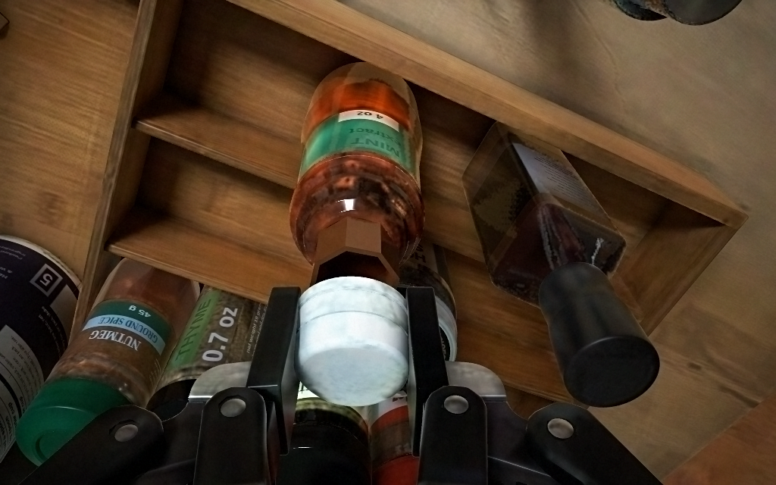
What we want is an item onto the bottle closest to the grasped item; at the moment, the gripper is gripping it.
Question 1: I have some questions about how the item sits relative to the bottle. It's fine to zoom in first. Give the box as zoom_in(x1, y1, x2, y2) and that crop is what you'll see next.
zoom_in(240, 190, 450, 400)
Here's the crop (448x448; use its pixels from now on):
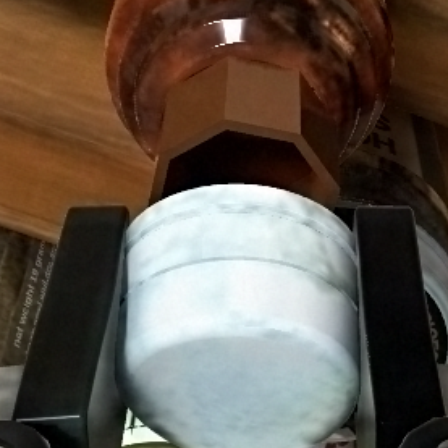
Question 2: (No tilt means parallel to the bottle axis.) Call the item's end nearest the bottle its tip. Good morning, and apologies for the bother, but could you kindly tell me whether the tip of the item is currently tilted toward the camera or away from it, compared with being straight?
Toward
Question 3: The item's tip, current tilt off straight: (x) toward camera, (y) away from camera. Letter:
x
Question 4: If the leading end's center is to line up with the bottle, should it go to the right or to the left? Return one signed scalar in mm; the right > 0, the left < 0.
-0.2
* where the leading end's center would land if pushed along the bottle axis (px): (243, 228)
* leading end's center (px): (241, 262)
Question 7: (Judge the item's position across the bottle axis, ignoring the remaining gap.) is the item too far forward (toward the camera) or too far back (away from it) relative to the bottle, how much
too far back, 4.0 mm
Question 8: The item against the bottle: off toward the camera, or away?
away
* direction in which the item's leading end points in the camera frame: [-0.02, -0.69, 0.73]
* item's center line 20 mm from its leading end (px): (236, 403)
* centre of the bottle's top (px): (242, 202)
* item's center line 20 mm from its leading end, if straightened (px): (236, 376)
